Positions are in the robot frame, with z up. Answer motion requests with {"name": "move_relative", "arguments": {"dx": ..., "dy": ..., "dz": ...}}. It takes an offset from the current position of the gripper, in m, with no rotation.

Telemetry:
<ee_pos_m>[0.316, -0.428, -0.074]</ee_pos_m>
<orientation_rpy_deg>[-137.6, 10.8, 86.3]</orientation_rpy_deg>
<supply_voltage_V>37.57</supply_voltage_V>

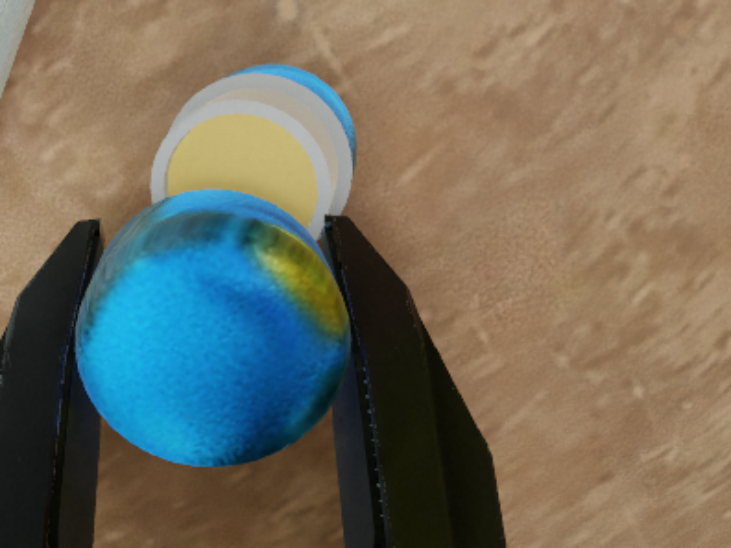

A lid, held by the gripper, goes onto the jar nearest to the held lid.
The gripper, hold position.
{"name": "move_relative", "arguments": {"dx": 0.000, "dy": 0.000, "dz": 0.000}}
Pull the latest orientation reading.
[-137.6, 10.8, 86.3]
